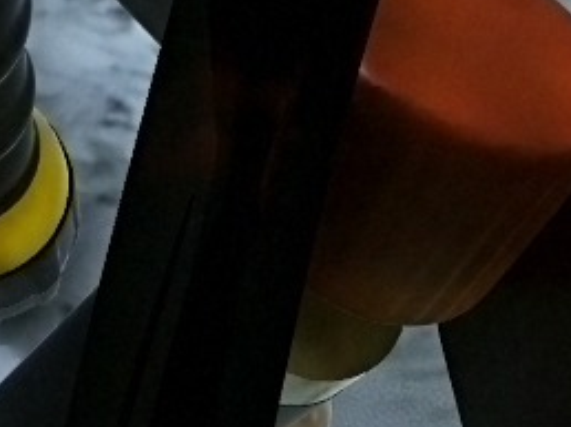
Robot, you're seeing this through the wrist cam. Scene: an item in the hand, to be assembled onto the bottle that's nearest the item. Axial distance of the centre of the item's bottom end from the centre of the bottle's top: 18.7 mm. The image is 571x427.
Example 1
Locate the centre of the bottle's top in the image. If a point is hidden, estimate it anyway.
(322, 293)
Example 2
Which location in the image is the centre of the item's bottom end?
(385, 212)
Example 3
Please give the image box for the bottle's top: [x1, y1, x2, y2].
[232, 212, 405, 381]
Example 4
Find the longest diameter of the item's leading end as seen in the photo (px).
256
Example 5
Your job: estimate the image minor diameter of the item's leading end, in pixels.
193
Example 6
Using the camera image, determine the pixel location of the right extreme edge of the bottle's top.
(407, 304)
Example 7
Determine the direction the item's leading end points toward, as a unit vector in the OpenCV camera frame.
[-0.33, 0.67, 0.67]
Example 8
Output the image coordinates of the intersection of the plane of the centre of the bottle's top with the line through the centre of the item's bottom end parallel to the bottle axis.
(327, 282)
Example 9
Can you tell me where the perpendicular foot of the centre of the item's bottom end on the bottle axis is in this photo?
(380, 225)
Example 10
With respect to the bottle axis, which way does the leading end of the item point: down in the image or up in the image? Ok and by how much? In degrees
10 deg down
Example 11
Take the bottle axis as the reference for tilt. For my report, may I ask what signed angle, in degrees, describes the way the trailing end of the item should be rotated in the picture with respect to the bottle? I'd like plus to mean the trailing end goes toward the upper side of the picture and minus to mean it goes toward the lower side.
-10°
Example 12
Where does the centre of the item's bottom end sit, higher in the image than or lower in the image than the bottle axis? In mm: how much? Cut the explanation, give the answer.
1.5 mm higher
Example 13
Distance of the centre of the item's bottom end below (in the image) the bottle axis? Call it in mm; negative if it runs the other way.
-1.5
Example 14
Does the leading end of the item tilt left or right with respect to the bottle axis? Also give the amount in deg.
1 deg right
